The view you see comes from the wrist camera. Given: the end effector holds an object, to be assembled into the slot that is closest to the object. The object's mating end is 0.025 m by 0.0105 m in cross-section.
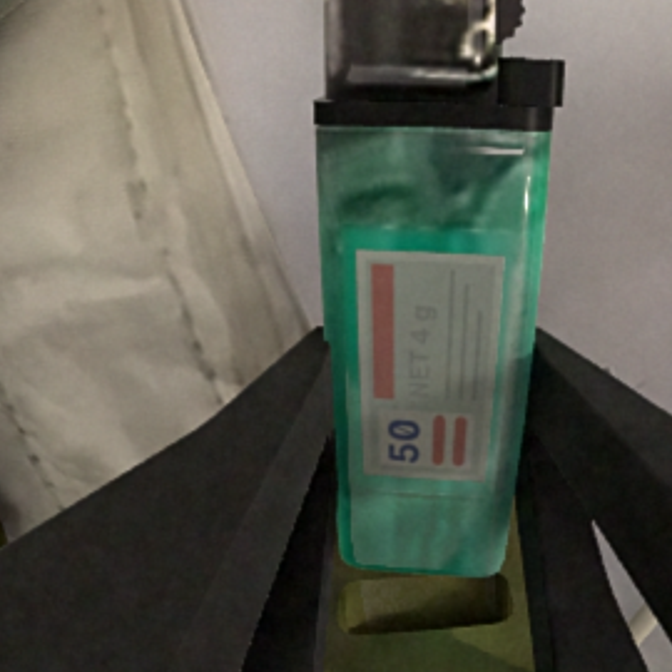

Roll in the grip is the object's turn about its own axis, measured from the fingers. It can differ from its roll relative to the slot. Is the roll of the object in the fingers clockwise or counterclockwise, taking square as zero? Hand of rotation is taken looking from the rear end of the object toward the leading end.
Clockwise
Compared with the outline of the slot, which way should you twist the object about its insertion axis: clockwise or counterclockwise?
Twist it counterclockwise.
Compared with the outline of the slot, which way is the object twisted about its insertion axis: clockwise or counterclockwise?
It's twisted clockwise.
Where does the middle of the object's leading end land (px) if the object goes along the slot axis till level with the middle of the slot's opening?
[423, 573]
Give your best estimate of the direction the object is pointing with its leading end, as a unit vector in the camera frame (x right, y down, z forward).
[0.00, 0.91, 0.41]
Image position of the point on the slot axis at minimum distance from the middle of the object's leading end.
[423, 580]
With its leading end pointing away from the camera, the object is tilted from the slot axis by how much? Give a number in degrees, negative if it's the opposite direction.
6
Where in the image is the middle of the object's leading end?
[422, 551]
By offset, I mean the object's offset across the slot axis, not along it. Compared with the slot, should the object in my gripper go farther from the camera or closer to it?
It should go closer to the camera.
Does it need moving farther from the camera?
No.
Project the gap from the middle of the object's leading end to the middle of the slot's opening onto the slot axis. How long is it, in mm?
4.8 mm
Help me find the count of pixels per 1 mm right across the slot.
6.6
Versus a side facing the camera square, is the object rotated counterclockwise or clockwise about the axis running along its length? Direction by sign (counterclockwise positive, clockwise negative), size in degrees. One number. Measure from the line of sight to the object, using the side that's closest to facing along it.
-3
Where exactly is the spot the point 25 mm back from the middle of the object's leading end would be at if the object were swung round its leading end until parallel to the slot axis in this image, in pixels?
[411, 412]
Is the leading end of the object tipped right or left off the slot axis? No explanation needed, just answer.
Left
